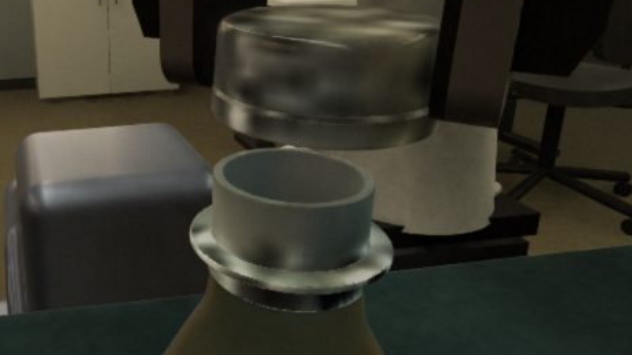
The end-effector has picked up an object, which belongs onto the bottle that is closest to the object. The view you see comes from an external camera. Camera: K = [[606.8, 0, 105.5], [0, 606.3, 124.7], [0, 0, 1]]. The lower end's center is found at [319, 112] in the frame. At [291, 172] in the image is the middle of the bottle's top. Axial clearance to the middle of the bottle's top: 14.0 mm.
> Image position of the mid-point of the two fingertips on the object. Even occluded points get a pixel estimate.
[333, 38]
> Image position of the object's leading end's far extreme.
[319, 84]
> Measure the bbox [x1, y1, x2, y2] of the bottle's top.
[213, 147, 375, 205]
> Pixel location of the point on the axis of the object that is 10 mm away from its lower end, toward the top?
[325, 37]
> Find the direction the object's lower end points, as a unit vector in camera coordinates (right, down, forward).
[0.03, 0.94, 0.33]
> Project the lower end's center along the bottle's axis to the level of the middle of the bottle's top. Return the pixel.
[311, 209]
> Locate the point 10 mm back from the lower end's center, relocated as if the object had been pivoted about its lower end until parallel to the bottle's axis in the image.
[324, 36]
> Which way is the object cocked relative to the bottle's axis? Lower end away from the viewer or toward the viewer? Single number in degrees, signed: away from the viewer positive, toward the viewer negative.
2
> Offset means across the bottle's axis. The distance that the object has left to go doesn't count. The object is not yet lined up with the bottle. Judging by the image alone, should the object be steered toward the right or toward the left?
Toward the left
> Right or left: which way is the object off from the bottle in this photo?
It's off to the right.
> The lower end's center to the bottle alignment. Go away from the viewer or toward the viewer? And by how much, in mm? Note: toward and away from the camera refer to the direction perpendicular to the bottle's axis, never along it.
Away, 13.2 mm
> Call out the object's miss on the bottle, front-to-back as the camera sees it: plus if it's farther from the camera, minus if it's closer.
-13.2 mm
